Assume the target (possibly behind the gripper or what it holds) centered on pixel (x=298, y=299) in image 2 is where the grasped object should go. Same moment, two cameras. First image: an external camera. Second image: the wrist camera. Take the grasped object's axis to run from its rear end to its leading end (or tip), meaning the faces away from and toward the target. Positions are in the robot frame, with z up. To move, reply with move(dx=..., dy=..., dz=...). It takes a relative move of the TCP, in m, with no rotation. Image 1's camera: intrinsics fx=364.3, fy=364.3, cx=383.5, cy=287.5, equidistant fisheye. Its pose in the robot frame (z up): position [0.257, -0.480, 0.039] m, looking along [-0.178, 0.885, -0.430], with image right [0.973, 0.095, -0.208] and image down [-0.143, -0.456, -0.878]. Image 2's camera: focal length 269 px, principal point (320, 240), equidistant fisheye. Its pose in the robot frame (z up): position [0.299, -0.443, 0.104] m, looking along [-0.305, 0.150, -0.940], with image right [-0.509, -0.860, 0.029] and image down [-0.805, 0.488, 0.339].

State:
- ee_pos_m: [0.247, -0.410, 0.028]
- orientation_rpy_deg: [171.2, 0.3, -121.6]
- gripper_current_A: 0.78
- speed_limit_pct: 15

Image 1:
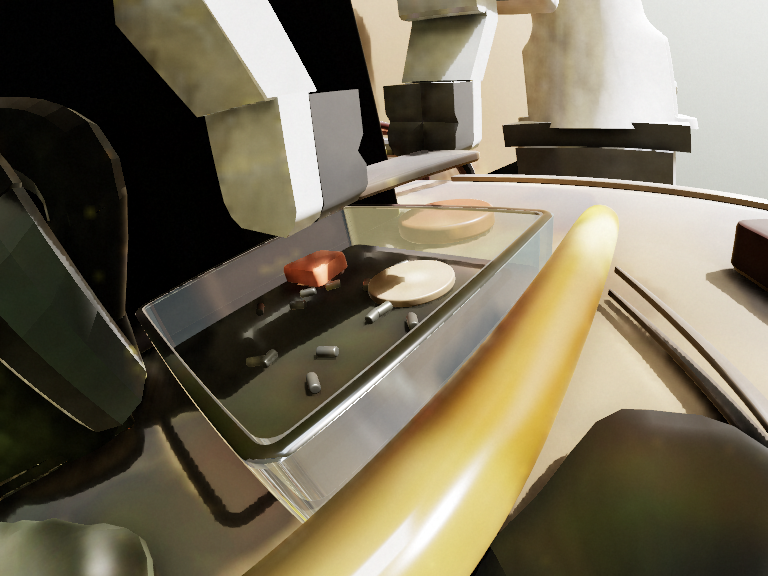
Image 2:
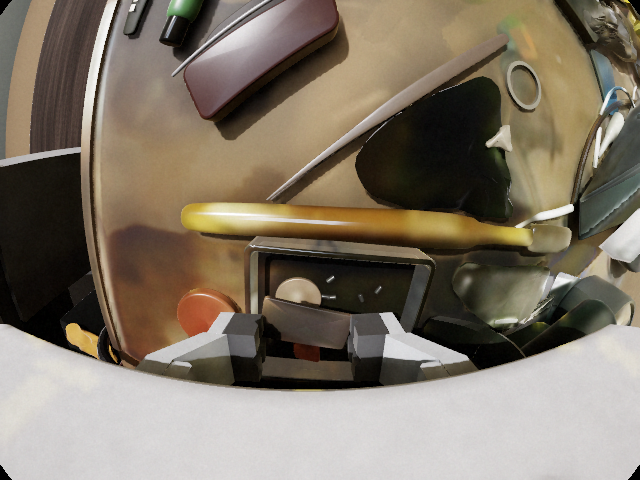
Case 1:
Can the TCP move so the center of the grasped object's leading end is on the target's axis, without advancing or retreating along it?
move(dx=-0.003, dy=0.006, dz=0.000)

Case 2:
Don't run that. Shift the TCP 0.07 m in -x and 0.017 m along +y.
move(dx=-0.070, dy=0.017, dz=0.000)
